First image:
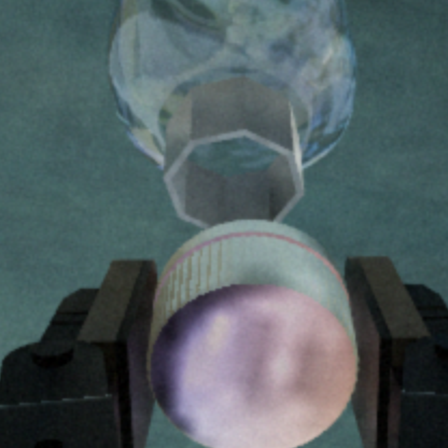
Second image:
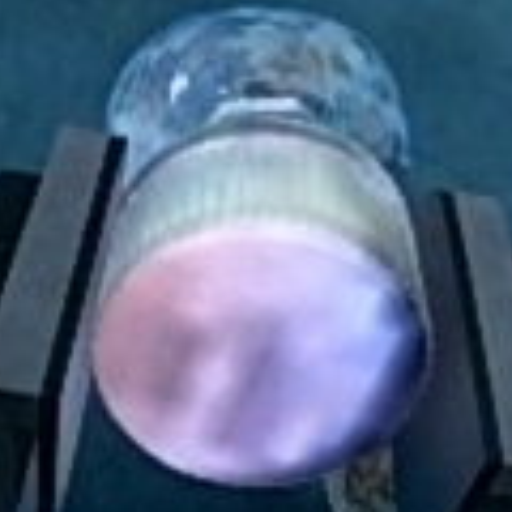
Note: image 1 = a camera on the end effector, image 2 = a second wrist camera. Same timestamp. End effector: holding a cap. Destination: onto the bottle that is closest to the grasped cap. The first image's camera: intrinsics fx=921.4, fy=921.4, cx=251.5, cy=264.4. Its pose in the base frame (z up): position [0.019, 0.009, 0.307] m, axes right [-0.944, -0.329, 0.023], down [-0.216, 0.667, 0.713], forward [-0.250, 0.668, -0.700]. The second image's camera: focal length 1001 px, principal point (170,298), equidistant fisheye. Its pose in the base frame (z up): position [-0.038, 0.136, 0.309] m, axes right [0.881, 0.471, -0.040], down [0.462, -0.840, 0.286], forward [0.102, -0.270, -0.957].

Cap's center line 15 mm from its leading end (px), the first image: (252,356)
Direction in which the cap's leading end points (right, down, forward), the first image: [-0.01, -0.46, 0.89]
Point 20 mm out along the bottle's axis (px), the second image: (278,235)
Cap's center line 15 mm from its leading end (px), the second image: (261,337)
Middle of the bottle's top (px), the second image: (268,202)
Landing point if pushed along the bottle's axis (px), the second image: (250,198)
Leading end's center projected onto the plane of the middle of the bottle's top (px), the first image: (248,186)

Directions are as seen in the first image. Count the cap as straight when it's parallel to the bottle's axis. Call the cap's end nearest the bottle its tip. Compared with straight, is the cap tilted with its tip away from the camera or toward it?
It's tilted with its tip away from the camera.

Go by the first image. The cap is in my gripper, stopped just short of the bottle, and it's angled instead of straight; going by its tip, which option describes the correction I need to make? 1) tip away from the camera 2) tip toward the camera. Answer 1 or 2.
2
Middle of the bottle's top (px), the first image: (234,186)
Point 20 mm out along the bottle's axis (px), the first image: (235,260)
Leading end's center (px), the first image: (251,307)
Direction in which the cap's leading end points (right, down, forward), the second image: [0.07, -0.57, 0.82]
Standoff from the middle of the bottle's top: 30.8 mm
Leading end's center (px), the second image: (261,253)

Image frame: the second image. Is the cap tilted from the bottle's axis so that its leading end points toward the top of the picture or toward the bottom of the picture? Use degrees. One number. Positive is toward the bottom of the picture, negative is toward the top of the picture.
-18

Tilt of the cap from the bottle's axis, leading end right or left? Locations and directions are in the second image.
Right

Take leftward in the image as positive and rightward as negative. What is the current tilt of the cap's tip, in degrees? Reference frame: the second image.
-2°
